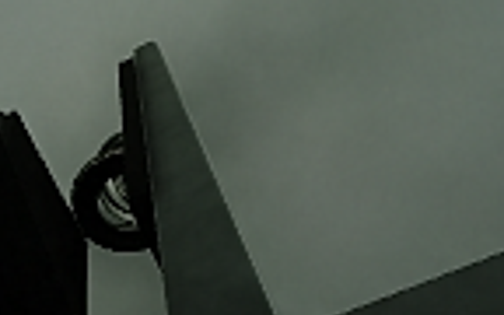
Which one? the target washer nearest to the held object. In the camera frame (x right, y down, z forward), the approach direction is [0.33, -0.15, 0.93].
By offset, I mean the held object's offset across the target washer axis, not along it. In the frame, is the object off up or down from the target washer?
up
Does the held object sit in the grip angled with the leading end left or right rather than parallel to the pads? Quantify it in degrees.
Hard to tell from this view: probably between 64° left and 9° right. I'd look again from closer, or from another side.
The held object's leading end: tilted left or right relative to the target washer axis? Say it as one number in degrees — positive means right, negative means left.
-19
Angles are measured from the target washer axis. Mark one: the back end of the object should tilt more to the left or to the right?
left
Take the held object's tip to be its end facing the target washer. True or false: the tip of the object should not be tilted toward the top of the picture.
True
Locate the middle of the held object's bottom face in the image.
(126, 198)
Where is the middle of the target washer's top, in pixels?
(138, 178)
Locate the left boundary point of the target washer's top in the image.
(91, 174)
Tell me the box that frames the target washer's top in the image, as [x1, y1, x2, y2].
[92, 130, 186, 225]
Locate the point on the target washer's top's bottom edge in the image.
(137, 225)
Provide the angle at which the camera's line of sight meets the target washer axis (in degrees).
22°
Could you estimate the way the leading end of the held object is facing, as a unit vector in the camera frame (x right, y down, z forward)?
[0.01, -0.33, 0.94]
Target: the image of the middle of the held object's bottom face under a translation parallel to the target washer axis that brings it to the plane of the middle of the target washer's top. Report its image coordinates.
(158, 170)
